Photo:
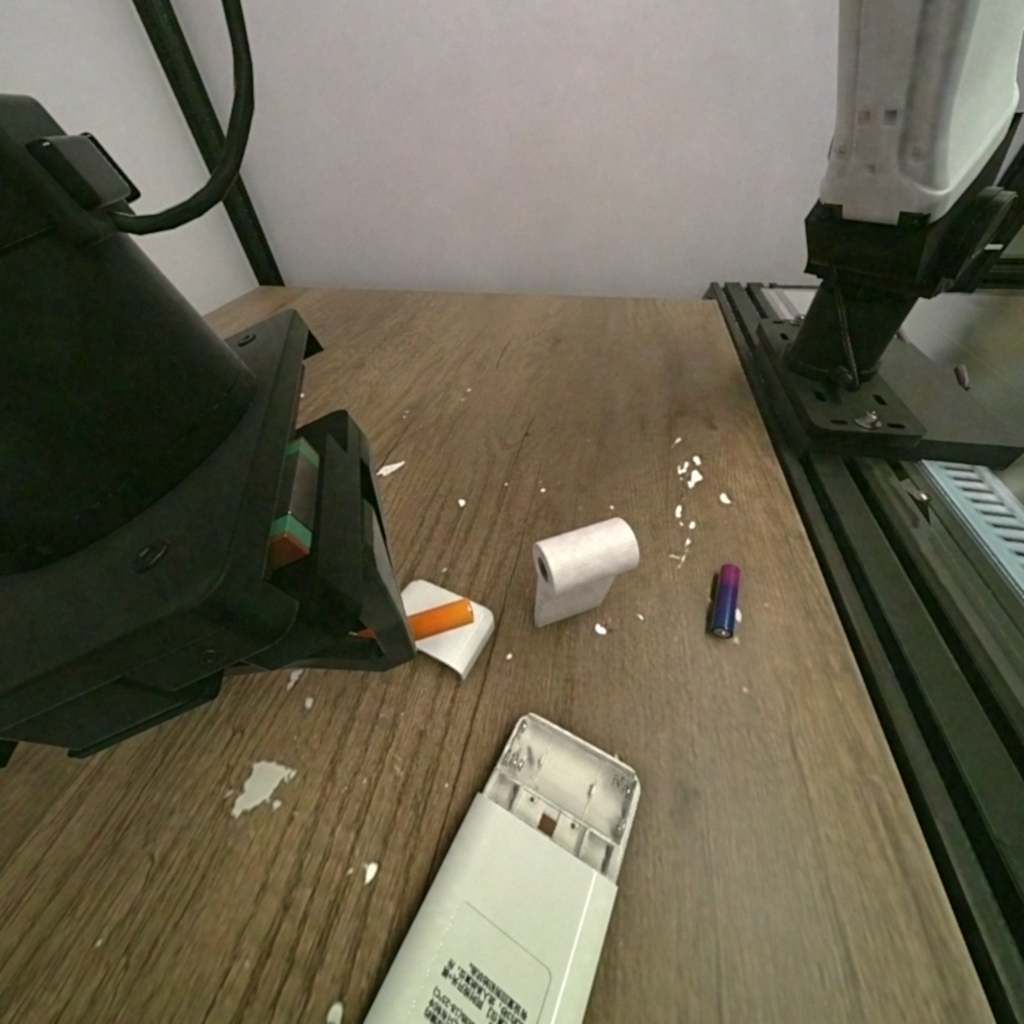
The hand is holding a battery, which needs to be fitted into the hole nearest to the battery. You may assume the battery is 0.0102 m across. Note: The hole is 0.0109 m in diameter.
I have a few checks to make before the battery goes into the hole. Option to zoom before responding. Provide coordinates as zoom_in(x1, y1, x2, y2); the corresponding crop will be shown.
zoom_in(370, 470, 580, 680)
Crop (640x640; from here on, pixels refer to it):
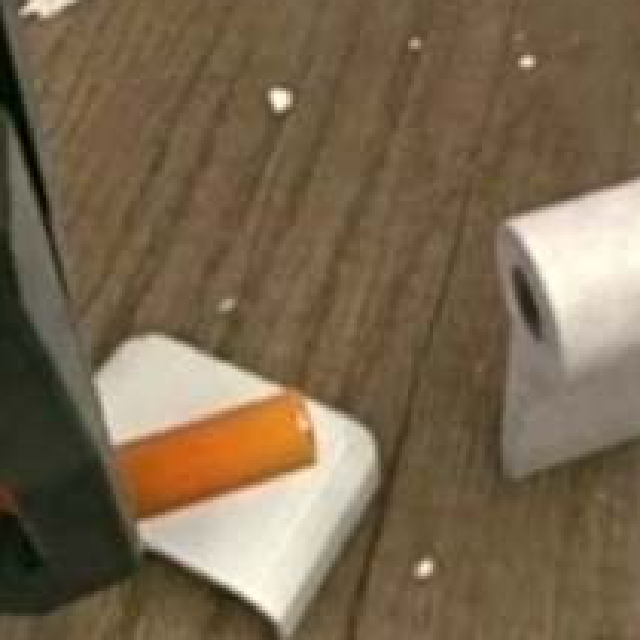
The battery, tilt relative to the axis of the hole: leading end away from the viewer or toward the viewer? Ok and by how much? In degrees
toward, 6°
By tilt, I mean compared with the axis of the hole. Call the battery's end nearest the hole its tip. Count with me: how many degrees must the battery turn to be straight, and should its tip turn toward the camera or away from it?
6 degrees, away from the camera.
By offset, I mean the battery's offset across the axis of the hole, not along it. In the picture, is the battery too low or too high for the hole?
It's too low in the picture.
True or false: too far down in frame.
True
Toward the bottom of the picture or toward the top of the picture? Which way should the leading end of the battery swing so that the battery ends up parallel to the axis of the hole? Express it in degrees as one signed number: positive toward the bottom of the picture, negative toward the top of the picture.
-1
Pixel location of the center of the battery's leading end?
[310, 425]
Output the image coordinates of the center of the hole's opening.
[527, 303]
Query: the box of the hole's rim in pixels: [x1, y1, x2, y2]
[511, 265, 543, 342]
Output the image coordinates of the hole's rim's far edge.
[518, 307]
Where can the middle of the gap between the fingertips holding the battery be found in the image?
[70, 511]
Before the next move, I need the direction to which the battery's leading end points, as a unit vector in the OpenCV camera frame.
[0.95, -0.28, 0.10]
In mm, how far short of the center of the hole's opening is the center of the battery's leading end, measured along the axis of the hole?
32.4 mm
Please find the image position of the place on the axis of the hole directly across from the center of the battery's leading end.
[296, 379]
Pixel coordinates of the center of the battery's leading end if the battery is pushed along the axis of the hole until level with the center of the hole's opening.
[541, 346]
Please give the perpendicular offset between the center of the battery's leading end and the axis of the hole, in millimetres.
6.1 mm
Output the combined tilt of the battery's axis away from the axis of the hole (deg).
6°
